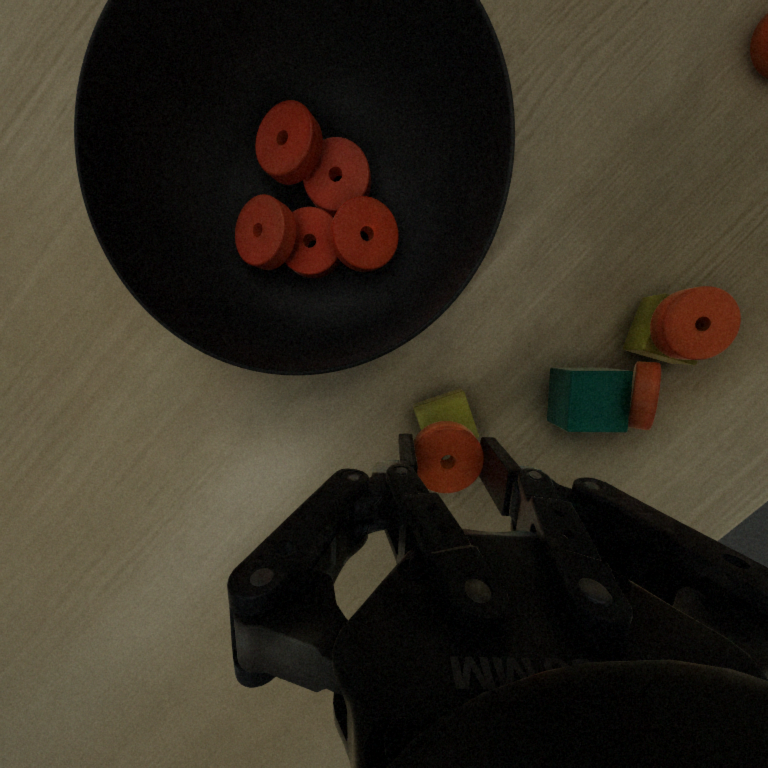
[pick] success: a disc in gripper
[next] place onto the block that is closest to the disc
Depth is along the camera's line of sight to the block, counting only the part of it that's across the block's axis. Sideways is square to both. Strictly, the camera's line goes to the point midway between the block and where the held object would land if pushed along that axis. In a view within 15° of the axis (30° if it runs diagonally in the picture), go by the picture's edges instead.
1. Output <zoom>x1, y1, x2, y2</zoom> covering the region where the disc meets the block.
<zoom>370, 310, 560, 500</zoom>
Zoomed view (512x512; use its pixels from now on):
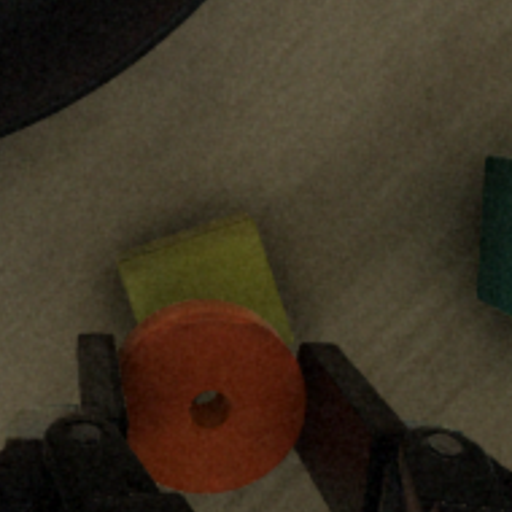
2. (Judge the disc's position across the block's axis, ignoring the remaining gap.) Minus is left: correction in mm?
9 mm
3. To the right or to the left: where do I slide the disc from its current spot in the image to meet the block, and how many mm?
To the right, 9 mm
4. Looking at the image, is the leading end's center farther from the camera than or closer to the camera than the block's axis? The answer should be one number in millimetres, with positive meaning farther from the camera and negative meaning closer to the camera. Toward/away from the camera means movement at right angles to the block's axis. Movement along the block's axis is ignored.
+9
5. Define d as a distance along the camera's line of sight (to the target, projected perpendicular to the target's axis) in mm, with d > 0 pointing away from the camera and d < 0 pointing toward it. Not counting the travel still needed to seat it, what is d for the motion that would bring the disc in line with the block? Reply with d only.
-9
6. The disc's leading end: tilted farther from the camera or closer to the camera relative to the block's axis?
Closer
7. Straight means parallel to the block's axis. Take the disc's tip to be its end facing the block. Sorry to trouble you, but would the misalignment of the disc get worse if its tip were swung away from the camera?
No
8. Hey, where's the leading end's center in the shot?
(199, 384)
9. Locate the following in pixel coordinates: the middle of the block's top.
(206, 303)
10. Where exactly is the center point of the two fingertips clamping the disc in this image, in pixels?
(199, 380)
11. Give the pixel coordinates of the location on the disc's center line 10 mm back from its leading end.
(209, 408)
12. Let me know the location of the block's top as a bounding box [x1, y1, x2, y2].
[115, 215, 297, 389]
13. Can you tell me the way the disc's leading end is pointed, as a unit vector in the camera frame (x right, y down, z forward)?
[0.00, -0.23, 0.97]
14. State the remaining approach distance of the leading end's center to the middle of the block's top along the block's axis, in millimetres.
20 mm
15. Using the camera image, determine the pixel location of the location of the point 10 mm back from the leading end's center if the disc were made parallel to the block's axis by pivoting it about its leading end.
(207, 402)
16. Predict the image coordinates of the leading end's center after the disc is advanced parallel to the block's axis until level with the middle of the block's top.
(187, 354)
